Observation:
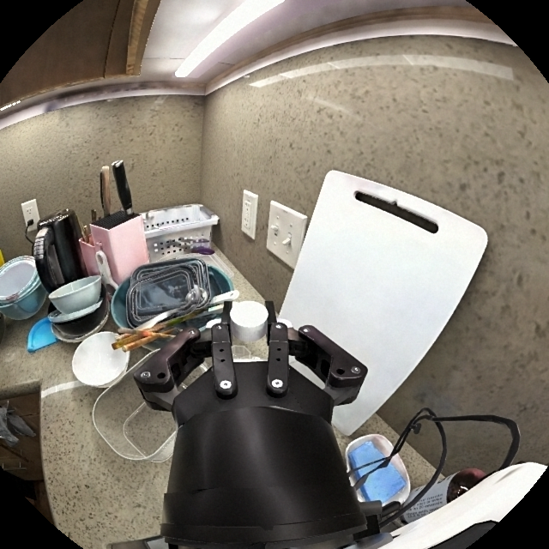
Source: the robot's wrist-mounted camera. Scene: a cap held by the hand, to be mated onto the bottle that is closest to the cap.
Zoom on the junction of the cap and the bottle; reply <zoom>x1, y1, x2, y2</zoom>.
<zoom>220, 300, 320, 400</zoom>
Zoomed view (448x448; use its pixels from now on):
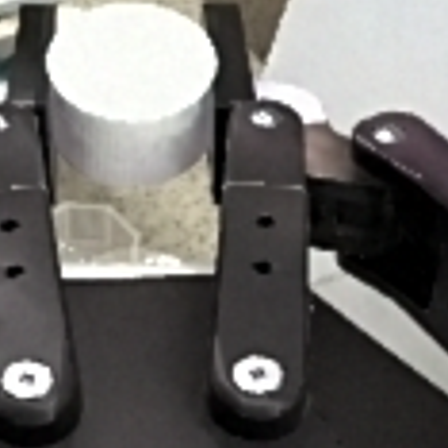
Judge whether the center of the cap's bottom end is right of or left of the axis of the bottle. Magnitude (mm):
9 mm right
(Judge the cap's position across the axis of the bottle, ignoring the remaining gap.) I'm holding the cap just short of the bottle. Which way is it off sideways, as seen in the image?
Right.
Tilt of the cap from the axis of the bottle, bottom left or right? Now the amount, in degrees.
2° right
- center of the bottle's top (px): (82, 246)
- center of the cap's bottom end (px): (131, 124)
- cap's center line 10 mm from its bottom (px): (131, 85)
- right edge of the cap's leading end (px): (213, 123)
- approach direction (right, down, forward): [-0.10, 0.84, 0.53]
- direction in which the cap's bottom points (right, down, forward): [-0.07, 0.83, 0.56]
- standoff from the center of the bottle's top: 35 mm
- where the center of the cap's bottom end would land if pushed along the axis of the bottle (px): (126, 238)
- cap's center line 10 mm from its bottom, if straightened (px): (133, 84)
